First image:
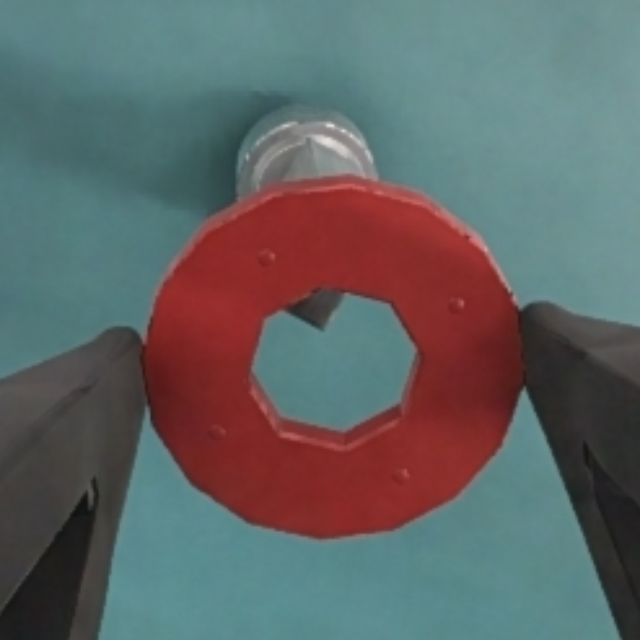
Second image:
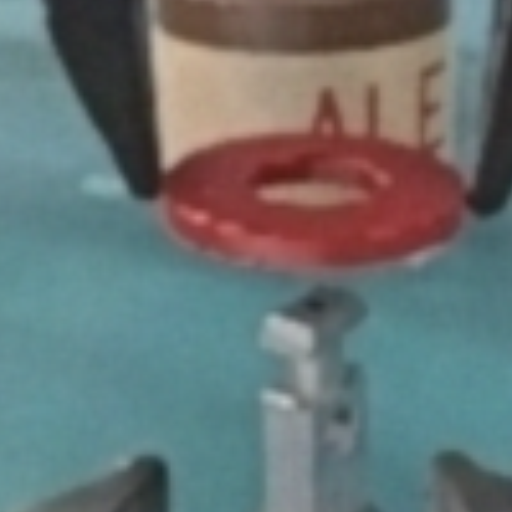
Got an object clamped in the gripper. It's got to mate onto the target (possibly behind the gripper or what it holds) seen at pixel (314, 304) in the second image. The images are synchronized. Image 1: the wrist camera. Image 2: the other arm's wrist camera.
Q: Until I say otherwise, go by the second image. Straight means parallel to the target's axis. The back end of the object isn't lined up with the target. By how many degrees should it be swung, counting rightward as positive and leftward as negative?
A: -2°
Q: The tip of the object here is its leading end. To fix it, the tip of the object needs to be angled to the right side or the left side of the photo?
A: It needs to be angled to the right side.
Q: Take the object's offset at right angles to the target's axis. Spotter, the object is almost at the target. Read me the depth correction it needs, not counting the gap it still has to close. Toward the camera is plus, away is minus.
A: +5.9 mm
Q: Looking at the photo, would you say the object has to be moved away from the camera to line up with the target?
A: No
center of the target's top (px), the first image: (324, 272)
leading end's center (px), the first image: (333, 352)
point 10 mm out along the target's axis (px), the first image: (329, 298)
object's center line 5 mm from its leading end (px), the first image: (335, 370)
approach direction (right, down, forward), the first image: [-0.08, -0.24, 0.97]
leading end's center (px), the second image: (314, 209)
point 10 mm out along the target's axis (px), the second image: (313, 241)
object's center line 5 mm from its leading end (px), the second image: (314, 176)
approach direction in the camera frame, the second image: [0.01, 0.84, 0.54]
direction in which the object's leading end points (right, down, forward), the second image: [-0.02, 0.86, 0.51]
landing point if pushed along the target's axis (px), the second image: (315, 286)
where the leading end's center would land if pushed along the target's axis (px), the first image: (327, 316)
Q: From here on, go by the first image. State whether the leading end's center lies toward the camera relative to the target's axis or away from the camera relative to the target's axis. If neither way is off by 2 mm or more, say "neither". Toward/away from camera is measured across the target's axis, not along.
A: away
